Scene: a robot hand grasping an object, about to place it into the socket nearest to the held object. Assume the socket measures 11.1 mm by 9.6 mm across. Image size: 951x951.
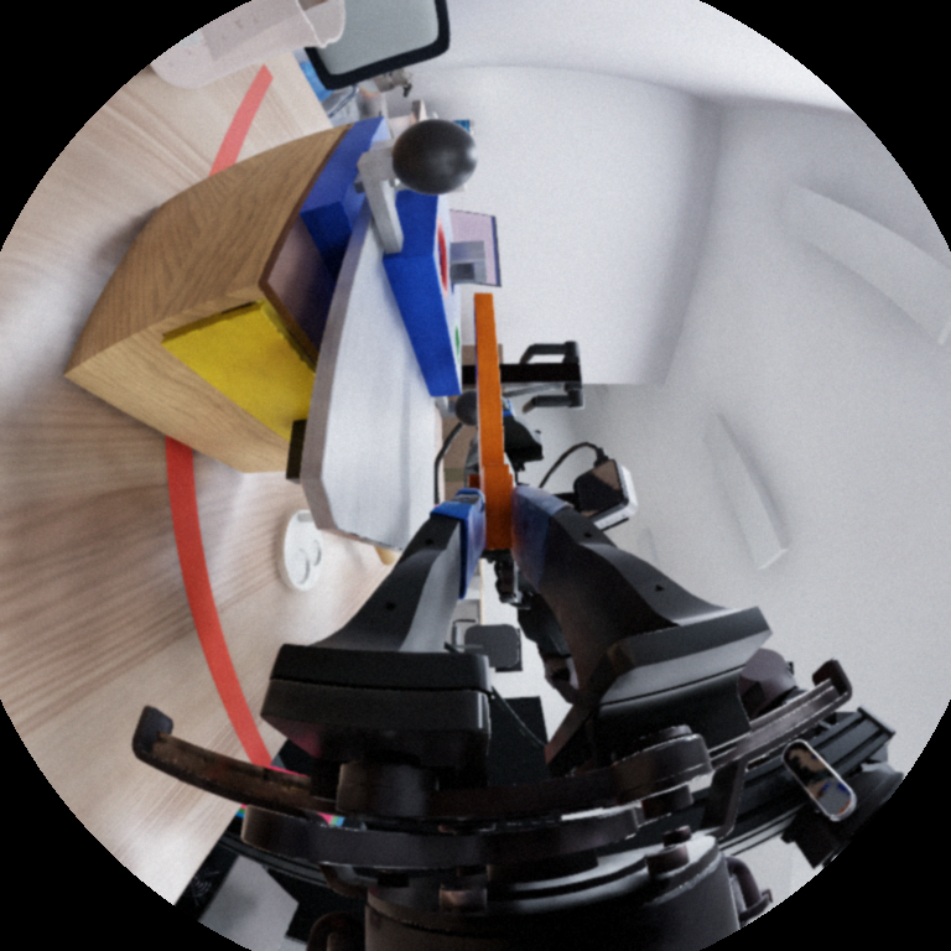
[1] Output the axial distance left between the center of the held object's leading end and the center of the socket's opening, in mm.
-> 16.4 mm
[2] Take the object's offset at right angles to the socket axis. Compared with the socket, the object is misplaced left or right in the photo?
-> Right
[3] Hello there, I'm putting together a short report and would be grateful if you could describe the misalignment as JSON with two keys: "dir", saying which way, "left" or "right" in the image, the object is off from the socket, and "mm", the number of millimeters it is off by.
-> {"dir": "right", "mm": 9.8}
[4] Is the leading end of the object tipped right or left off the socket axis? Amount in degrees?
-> 0°
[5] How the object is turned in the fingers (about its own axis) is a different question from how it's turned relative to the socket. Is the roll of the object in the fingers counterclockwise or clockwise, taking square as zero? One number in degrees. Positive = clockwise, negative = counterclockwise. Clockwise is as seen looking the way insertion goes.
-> 1
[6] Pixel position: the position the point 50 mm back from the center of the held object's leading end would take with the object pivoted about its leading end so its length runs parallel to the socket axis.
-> x=488, y=394
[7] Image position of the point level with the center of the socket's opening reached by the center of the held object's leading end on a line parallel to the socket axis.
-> x=481, y=271
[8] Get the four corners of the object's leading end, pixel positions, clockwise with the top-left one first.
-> x=474, y=292, x=492, y=292, x=491, y=299, x=473, y=299
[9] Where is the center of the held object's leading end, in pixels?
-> x=483, y=295
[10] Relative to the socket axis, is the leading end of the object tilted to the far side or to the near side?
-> Near side
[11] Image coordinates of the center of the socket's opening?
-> x=460, y=272
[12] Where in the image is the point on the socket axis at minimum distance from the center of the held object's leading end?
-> x=460, y=296
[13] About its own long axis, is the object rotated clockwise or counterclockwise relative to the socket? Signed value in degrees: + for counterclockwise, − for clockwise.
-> -6
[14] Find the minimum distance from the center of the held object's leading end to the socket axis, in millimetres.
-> 9.8 mm
